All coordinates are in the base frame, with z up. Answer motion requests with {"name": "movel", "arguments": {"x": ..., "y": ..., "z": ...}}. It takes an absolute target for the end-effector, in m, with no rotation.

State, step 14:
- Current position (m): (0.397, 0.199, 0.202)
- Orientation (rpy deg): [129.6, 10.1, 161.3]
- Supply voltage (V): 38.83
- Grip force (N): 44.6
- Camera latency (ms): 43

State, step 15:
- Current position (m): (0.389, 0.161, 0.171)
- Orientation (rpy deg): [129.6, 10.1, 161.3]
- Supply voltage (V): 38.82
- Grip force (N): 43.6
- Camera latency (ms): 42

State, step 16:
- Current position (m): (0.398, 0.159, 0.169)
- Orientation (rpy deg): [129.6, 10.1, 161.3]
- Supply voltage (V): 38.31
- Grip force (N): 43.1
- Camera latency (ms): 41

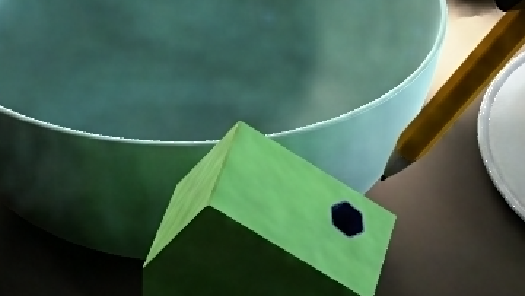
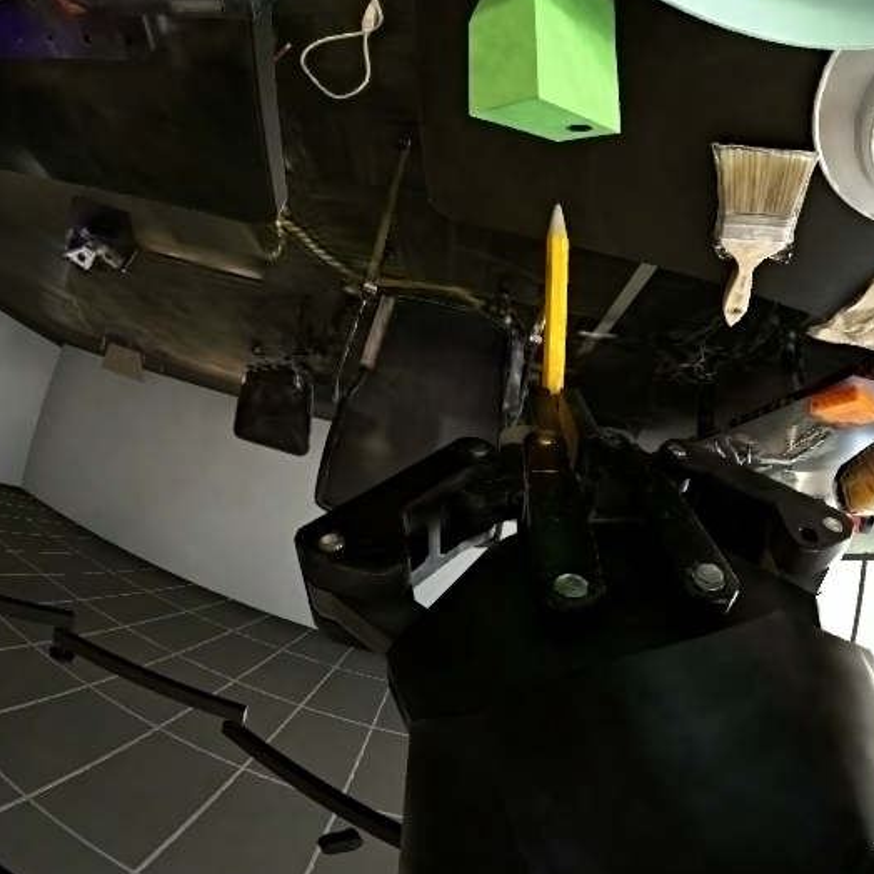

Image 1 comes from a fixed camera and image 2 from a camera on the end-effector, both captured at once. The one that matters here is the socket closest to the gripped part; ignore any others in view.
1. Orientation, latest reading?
[129.6, 10.1, 161.3]
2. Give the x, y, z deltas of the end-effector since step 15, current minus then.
(0.009, -0.002, -0.002)
